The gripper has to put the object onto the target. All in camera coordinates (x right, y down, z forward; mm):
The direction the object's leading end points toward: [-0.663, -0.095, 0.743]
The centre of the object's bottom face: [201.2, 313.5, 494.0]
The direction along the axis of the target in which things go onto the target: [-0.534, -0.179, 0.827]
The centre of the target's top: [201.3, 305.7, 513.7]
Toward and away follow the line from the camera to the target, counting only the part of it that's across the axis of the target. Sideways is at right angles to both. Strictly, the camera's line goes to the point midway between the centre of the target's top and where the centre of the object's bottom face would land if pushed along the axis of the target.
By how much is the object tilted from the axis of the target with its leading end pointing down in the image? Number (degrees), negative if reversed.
9.2
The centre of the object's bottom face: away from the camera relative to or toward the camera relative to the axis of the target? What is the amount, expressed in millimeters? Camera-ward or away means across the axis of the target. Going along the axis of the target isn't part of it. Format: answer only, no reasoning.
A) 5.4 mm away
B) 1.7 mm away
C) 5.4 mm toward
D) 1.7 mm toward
C
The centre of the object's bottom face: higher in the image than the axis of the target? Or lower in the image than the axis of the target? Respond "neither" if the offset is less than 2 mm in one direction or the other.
Lower
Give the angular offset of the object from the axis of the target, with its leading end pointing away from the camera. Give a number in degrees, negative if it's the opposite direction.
-3.9
